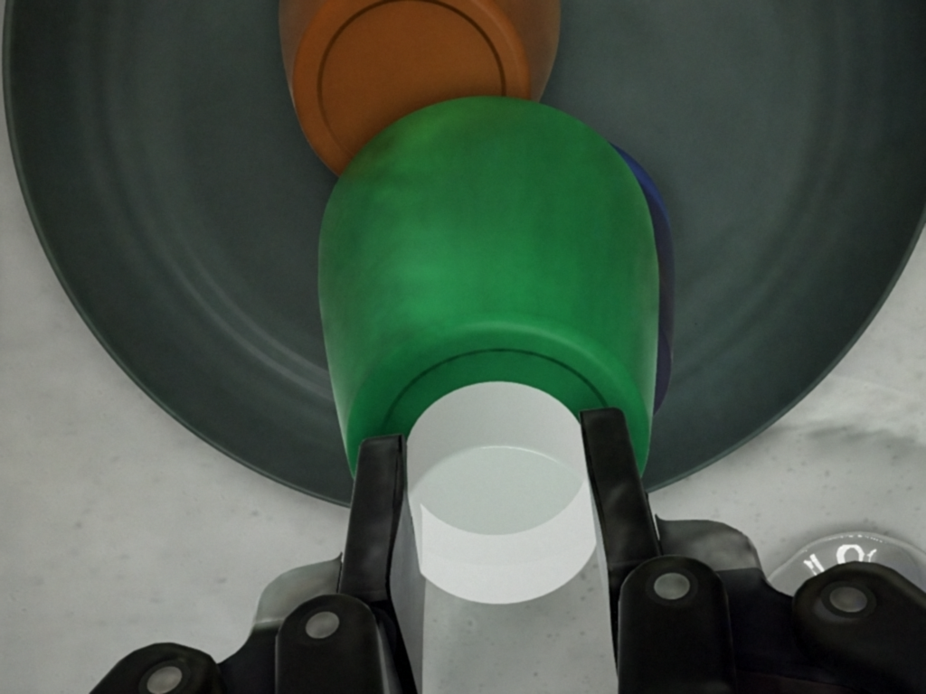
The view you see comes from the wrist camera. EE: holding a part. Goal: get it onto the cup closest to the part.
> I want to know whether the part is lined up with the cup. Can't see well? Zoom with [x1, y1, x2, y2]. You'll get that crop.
[190, 190, 690, 690]
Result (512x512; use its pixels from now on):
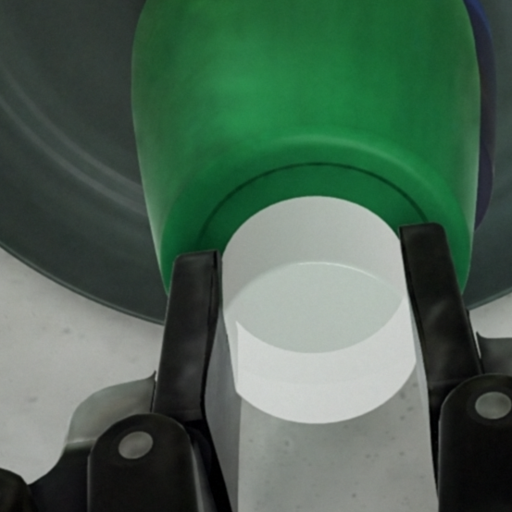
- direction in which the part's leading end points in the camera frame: [-0.01, -0.47, 0.88]
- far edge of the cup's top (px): (322, 387)
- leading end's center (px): (313, 277)
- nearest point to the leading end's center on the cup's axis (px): (317, 295)
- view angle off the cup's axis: 34.4 degrees
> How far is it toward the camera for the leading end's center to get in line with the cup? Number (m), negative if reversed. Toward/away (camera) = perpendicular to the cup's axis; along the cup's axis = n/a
-0.0034
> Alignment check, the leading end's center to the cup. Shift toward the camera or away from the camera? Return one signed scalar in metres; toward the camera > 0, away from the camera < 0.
-0.0034
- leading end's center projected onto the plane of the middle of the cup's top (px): (312, 249)
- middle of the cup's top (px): (315, 266)
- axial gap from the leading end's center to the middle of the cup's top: 0.0079 m
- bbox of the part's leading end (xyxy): [220, 196, 408, 353]
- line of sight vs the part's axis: 34.0 degrees
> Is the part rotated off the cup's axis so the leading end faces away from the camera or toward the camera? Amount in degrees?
away, 0.9 degrees
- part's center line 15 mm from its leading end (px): (317, 335)
